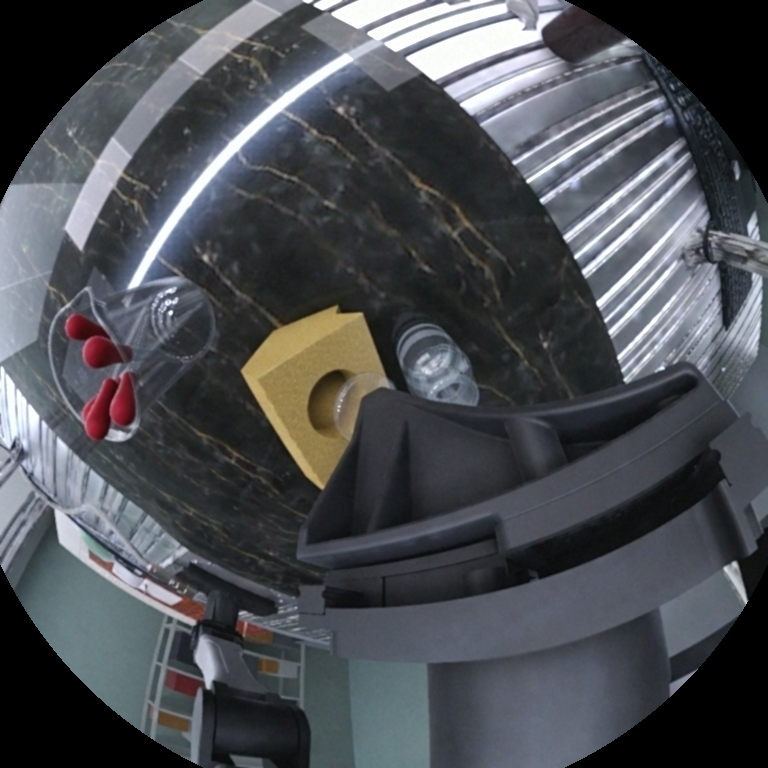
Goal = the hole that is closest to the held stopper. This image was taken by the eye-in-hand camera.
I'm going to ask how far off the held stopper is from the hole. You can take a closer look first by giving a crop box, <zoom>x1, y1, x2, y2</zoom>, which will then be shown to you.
<zoom>250, 330, 400, 480</zoom>
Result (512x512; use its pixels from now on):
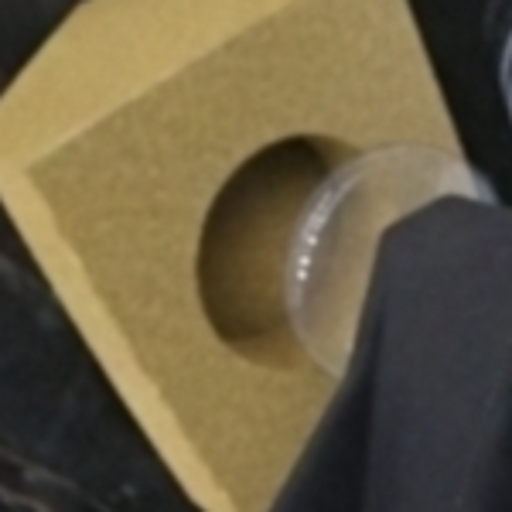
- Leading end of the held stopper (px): (392, 267)
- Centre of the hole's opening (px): (303, 253)
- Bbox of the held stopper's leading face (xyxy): [279, 141, 491, 388]
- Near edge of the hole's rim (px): (204, 216)
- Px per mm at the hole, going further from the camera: 4.9
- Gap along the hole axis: 20 mm
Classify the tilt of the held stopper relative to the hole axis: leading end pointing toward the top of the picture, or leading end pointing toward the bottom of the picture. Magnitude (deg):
0°
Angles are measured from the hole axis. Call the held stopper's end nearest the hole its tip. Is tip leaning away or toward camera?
away
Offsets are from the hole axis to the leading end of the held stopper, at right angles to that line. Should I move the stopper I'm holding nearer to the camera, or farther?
I should move it nearer.
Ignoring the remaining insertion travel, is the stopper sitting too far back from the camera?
Yes.
